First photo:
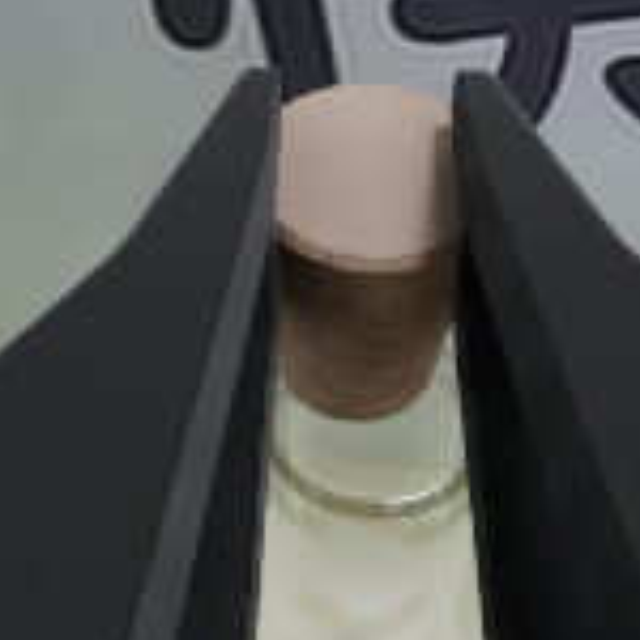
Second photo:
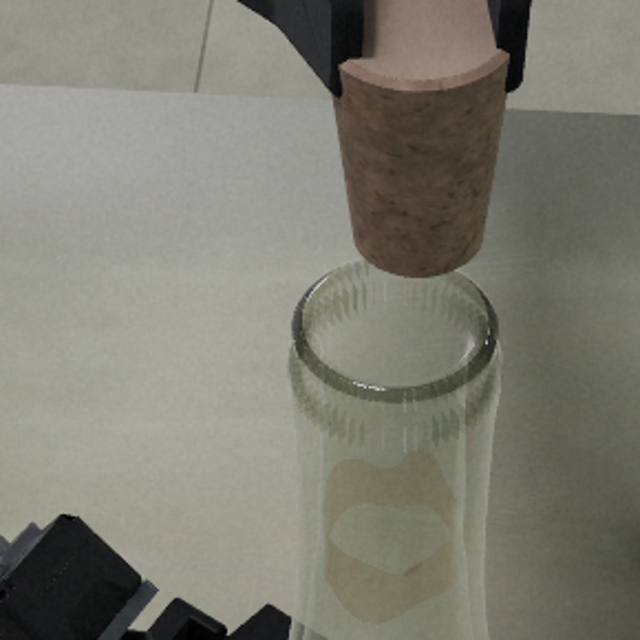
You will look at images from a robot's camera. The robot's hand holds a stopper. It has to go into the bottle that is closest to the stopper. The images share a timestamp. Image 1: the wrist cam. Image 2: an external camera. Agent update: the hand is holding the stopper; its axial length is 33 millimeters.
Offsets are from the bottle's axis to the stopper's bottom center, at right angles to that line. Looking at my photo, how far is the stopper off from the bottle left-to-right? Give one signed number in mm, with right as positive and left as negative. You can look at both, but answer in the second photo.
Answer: +2.7 mm
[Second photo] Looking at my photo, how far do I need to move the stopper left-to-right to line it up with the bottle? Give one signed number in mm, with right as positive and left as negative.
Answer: -2.7 mm
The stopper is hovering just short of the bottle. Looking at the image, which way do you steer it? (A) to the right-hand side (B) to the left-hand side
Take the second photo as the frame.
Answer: B
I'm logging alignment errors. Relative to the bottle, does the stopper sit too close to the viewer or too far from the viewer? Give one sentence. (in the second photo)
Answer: It sits too far from the viewer.
